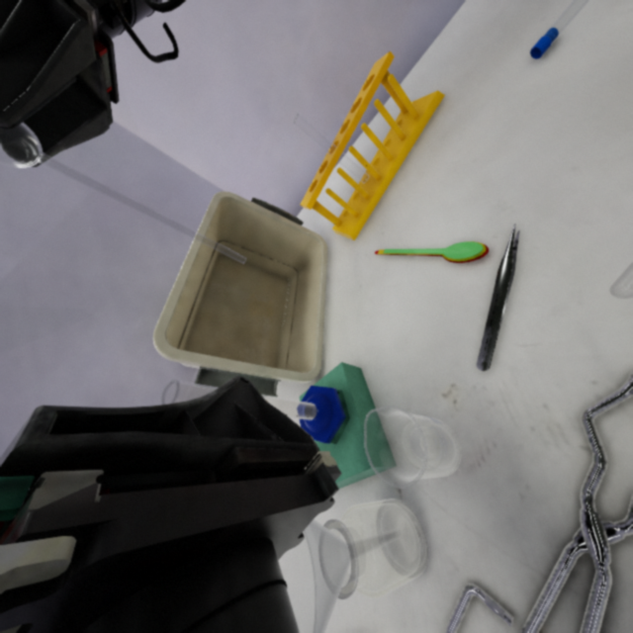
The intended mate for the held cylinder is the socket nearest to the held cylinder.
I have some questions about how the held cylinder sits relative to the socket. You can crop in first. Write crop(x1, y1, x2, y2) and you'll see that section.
crop(160, 320, 440, 600)
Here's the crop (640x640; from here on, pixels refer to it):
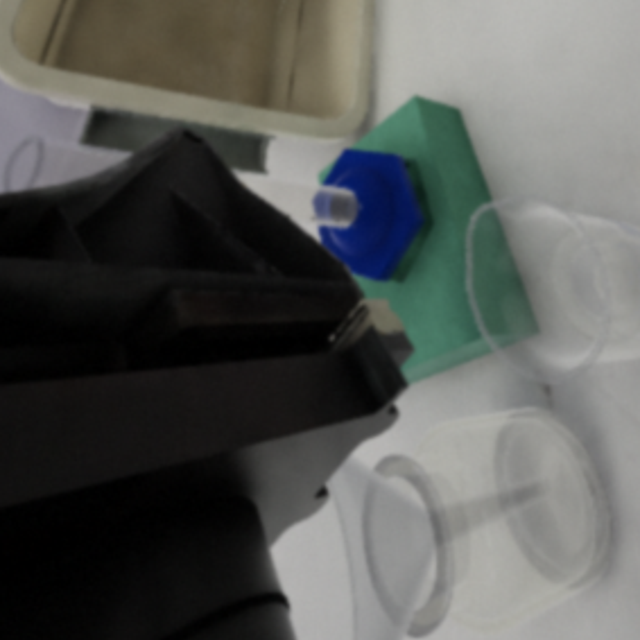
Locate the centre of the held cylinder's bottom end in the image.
[367, 210]
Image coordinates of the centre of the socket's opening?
[388, 214]
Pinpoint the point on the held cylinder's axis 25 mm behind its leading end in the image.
[334, 206]
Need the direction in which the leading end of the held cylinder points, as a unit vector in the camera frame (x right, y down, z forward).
[0.58, 0.38, 0.72]
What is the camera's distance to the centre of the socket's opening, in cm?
27.0 cm
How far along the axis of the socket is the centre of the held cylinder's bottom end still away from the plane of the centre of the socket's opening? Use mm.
18.2 mm
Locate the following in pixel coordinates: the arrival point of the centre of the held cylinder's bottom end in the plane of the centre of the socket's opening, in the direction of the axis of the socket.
[396, 214]
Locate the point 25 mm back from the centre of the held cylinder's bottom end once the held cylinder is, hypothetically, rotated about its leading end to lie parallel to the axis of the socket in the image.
[323, 204]
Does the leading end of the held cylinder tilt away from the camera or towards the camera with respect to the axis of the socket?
away
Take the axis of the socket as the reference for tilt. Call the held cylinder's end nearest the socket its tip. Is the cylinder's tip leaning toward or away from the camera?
It's leaning away from the camera.
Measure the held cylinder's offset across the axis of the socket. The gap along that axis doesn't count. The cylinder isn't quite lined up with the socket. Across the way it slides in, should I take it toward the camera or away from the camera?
away
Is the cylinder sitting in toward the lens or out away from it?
in
